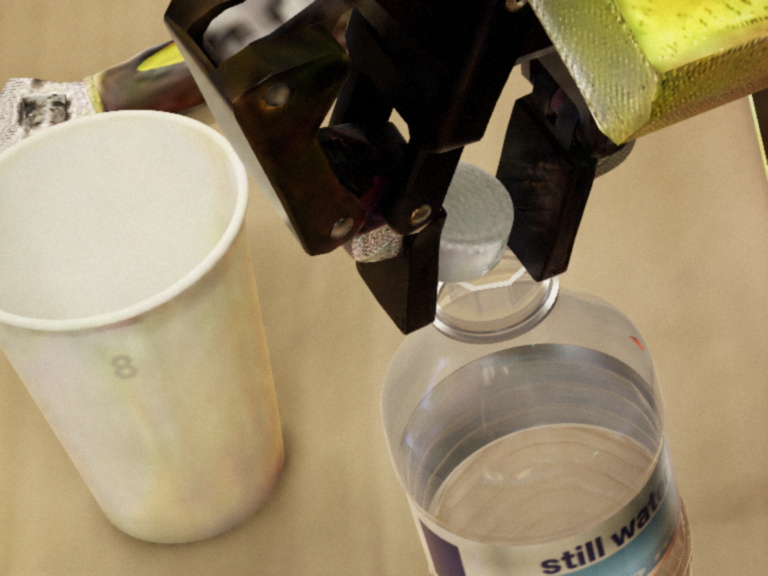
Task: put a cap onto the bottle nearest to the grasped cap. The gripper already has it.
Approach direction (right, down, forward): [0.20, 0.70, 0.69]
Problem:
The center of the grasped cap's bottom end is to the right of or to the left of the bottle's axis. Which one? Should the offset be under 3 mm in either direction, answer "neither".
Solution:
Left
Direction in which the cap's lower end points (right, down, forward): [-0.09, 0.62, 0.78]
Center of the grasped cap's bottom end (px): (445, 235)
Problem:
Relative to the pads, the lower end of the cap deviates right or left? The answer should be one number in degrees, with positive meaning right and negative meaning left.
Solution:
1
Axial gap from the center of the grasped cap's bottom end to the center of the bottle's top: 11.9 mm
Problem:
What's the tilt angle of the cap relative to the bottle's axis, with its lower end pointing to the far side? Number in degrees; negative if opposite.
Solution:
9
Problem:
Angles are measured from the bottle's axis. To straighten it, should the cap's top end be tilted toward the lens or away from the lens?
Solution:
Away from the lens, 9 degrees.
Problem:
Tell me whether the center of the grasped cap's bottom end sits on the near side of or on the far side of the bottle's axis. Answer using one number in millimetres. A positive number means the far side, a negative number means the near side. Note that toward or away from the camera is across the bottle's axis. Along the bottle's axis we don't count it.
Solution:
-3.1
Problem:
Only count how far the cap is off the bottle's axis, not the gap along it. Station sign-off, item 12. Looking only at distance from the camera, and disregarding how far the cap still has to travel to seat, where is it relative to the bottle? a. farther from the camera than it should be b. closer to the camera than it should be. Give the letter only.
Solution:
b
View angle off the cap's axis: 40°
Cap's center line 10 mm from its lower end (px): (450, 204)
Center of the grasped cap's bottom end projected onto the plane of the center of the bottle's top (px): (455, 274)
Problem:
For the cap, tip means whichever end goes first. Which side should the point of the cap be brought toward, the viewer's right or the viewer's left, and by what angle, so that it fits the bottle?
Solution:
The viewer's right, 16°
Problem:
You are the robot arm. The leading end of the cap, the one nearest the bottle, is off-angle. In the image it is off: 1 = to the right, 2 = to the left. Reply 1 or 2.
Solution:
2
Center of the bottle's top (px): (488, 255)
